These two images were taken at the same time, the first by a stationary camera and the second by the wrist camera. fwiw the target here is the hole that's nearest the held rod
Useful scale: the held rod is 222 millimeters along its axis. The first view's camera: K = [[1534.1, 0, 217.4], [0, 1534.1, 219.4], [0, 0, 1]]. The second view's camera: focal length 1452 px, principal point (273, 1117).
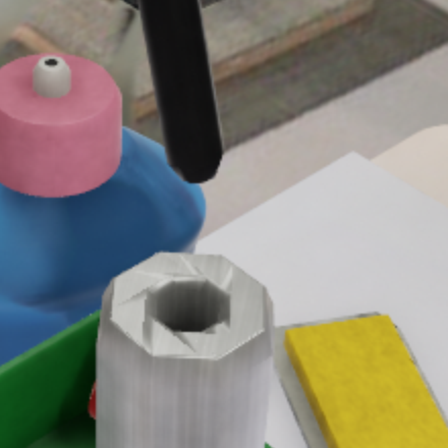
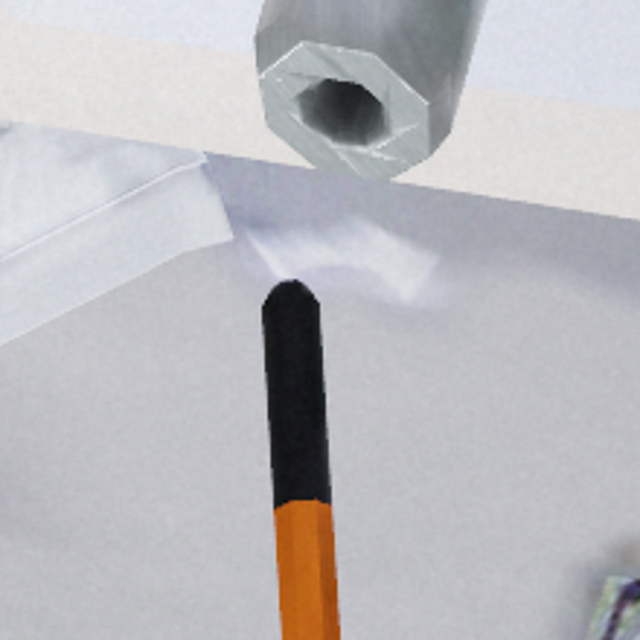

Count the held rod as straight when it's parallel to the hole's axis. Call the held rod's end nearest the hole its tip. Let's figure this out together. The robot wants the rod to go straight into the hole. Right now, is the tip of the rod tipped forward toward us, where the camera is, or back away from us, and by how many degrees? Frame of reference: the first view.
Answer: Forward toward us, 15 degrees.

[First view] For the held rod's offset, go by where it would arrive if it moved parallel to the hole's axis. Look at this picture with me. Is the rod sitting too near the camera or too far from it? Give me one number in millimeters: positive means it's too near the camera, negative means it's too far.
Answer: +0.7 mm

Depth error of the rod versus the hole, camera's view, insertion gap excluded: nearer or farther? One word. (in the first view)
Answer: nearer

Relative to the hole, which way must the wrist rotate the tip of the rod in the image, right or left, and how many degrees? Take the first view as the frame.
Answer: Left, 12 degrees

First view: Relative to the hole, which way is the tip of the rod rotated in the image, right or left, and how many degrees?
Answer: Right, 12 degrees
